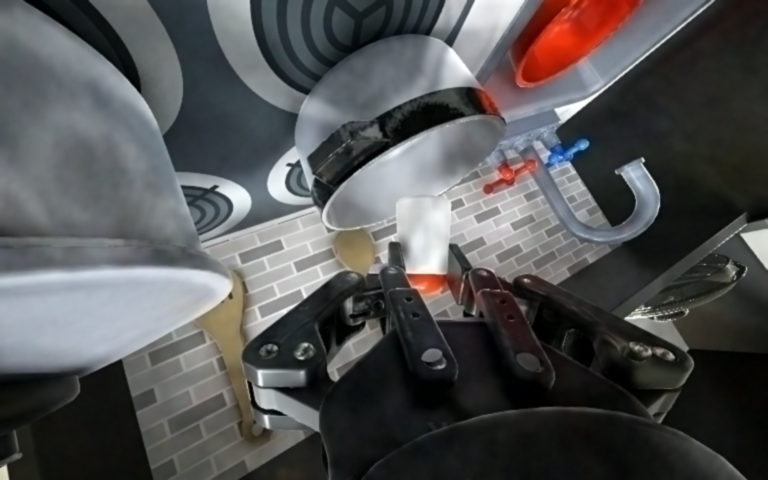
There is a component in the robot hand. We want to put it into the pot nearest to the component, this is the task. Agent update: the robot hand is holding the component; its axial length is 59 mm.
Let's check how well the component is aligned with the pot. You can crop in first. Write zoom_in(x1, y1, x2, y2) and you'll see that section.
zoom_in(210, 0, 560, 350)
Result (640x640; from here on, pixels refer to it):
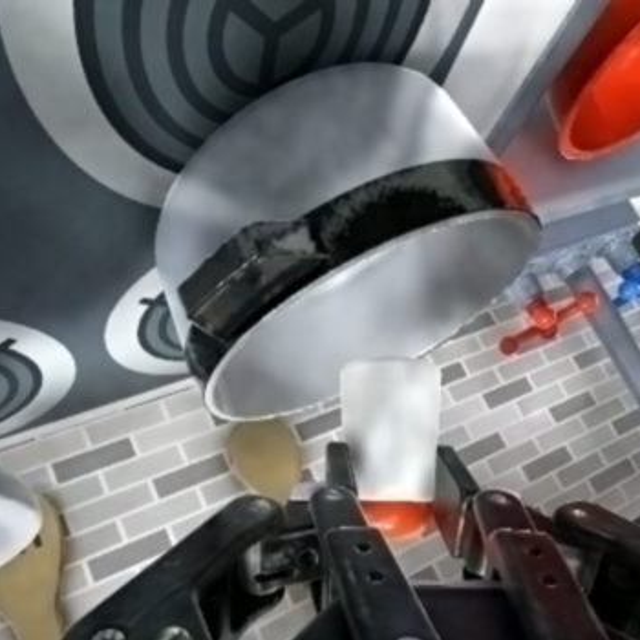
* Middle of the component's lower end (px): (390, 368)
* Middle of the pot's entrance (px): (371, 340)
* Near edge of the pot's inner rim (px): (337, 275)
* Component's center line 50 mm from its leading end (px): (388, 514)
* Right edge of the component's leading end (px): (440, 366)
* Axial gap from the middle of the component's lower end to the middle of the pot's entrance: 13 mm
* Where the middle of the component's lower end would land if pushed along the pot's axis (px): (374, 337)
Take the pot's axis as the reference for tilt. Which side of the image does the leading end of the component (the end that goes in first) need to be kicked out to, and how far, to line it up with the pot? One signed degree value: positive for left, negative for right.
27°
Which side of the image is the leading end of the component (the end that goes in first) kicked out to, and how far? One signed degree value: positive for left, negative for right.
-27°
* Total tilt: 27 deg
